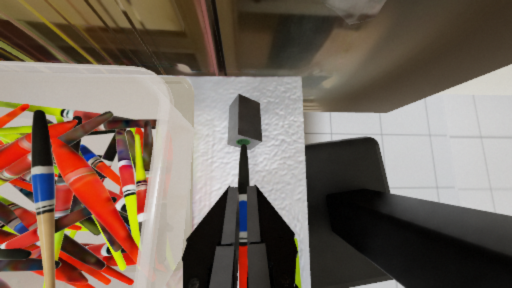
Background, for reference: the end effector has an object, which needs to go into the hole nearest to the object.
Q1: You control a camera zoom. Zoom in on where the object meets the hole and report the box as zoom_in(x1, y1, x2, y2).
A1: zoom_in(210, 110, 310, 210)
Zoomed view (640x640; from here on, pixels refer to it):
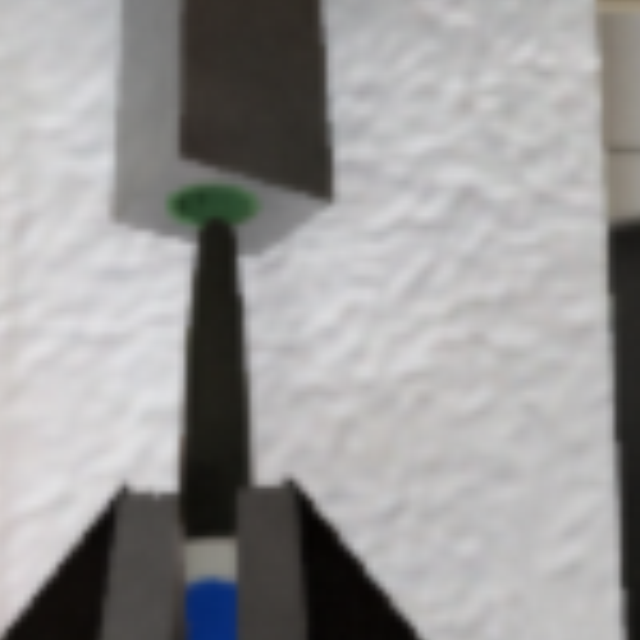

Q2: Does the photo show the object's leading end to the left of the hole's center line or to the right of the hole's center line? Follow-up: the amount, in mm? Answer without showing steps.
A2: right, 0.5 mm

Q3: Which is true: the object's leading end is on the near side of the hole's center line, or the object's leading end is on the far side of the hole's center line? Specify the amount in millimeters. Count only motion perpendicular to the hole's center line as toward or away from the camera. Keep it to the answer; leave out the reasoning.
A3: near side, 2.9 mm

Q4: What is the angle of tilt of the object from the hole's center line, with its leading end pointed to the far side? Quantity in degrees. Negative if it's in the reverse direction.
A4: 0

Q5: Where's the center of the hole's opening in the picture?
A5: (212, 206)

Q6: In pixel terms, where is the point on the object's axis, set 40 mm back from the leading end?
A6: (216, 526)

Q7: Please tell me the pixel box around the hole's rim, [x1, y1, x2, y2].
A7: [174, 187, 251, 224]

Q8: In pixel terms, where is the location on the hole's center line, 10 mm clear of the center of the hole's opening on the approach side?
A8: (212, 271)

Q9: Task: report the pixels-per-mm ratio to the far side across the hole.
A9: 3.5

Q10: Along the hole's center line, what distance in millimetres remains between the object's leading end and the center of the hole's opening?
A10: 4.3 mm

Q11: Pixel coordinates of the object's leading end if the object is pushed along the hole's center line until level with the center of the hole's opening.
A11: (216, 196)
